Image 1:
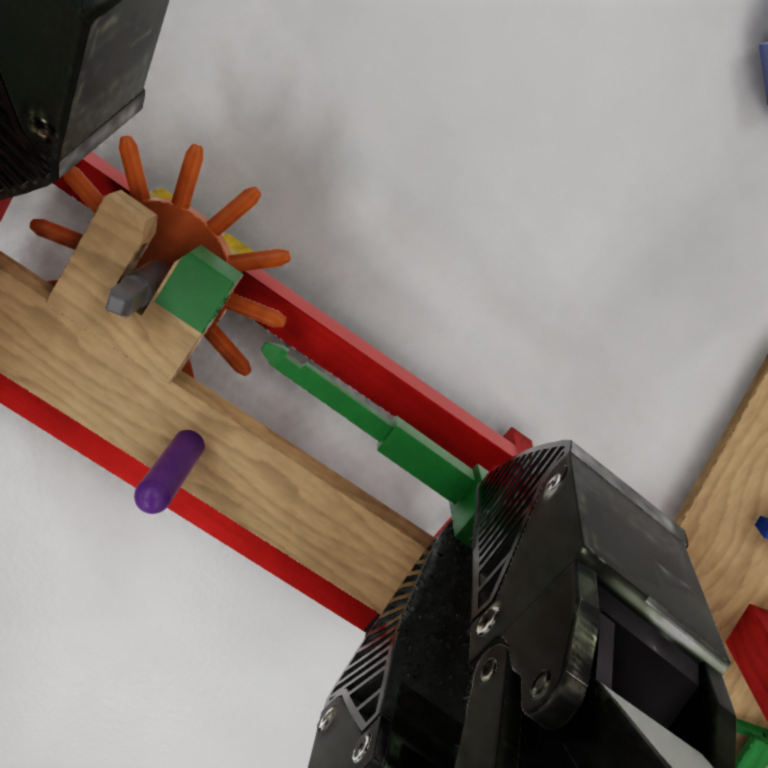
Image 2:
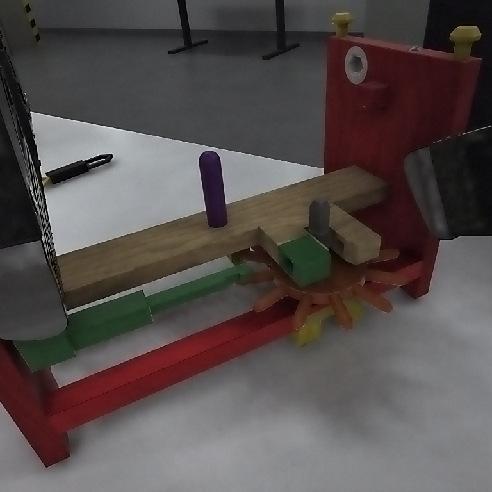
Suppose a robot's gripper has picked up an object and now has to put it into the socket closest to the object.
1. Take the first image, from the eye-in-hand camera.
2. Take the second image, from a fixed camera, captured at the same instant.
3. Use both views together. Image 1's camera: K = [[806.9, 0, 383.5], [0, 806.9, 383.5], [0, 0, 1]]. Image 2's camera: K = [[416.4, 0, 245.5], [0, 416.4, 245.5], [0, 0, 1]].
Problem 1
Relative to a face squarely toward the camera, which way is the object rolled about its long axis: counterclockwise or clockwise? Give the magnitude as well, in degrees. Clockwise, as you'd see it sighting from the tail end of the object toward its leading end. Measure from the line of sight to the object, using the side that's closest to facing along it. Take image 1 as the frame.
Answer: Counterclockwise, 16°

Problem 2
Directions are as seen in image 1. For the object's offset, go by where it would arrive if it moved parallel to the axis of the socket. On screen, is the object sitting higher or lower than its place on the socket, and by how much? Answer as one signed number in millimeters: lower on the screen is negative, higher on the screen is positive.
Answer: -2 mm

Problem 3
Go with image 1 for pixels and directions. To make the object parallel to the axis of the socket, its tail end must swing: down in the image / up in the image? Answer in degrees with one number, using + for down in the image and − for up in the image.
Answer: -2

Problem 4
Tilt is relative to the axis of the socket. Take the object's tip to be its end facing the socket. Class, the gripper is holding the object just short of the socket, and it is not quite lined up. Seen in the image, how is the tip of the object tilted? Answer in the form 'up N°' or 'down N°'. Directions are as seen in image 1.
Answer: up 2°

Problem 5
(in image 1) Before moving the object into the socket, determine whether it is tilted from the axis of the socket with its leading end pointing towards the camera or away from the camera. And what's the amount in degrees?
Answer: 0°

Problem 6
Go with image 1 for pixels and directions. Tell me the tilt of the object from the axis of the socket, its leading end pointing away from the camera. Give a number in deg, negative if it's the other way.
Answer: 0

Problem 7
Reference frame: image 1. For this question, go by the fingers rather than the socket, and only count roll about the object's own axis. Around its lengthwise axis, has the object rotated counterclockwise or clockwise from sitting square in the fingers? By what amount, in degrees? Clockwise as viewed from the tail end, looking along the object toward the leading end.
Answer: Clockwise, 7°

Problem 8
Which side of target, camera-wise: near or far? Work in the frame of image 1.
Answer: Near.
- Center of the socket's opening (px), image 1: (220, 307)
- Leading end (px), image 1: (263, 345)
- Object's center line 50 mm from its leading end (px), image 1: (431, 464)
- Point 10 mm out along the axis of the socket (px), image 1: (256, 331)
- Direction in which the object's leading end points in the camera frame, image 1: [-0.80, -0.58, -0.15]
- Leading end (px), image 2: (252, 269)
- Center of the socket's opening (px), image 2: (287, 264)
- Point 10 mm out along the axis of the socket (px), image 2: (262, 274)
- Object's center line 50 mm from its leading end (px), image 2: (103, 321)
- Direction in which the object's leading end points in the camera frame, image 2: [0.90, -0.30, 0.30]
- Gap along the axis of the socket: 13 mm
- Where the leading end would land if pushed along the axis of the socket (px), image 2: (285, 256)
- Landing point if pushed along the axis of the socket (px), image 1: (215, 313)

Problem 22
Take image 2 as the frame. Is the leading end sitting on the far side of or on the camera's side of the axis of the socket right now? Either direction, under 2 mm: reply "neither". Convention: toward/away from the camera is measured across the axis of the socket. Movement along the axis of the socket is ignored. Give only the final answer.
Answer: neither
